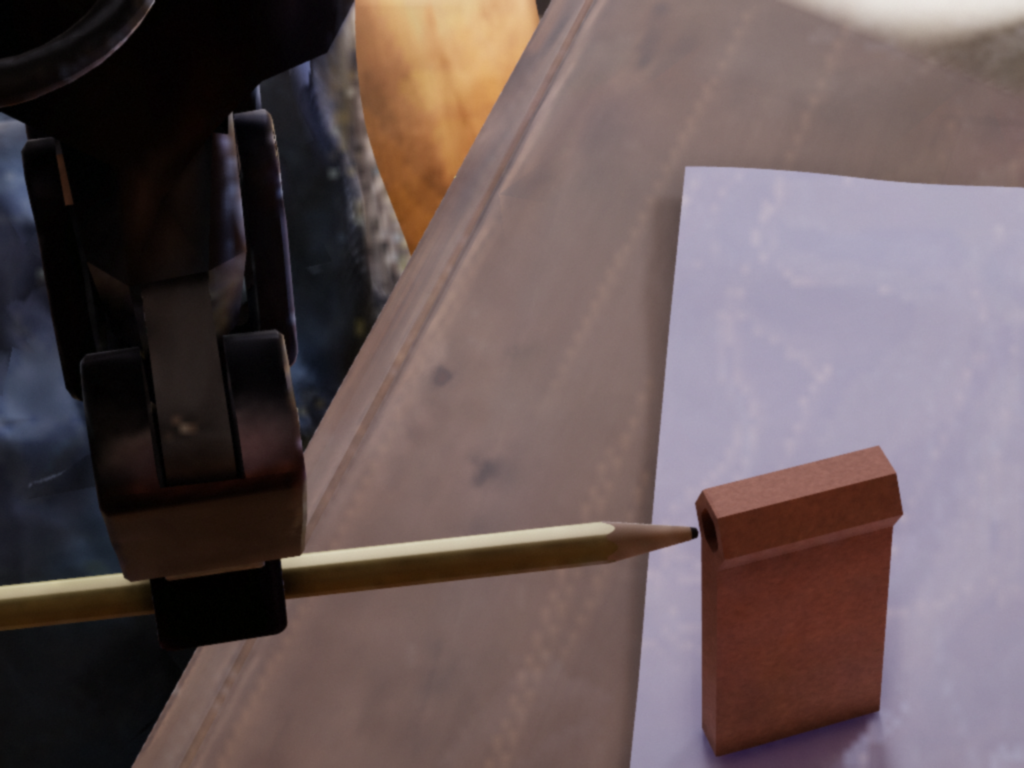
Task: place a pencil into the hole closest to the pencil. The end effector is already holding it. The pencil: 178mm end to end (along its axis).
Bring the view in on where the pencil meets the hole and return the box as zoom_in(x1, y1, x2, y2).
zoom_in(540, 460, 740, 660)
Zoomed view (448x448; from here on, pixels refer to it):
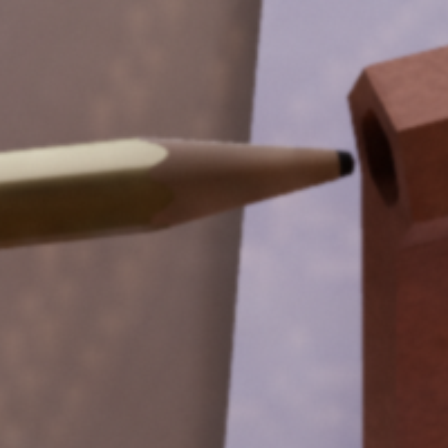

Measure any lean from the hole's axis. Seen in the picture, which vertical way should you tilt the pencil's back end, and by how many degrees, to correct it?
Down, 8°

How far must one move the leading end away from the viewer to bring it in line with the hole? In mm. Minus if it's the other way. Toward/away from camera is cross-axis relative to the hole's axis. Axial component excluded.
-0.6

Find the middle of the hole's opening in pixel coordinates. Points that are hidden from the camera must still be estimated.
[380, 159]

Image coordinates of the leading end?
[355, 162]

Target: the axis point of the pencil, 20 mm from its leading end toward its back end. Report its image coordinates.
[107, 189]

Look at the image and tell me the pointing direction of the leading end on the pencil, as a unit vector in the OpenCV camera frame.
[0.98, -0.09, 0.19]

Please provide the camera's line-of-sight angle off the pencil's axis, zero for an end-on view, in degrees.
75°

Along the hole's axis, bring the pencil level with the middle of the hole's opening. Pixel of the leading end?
[377, 156]
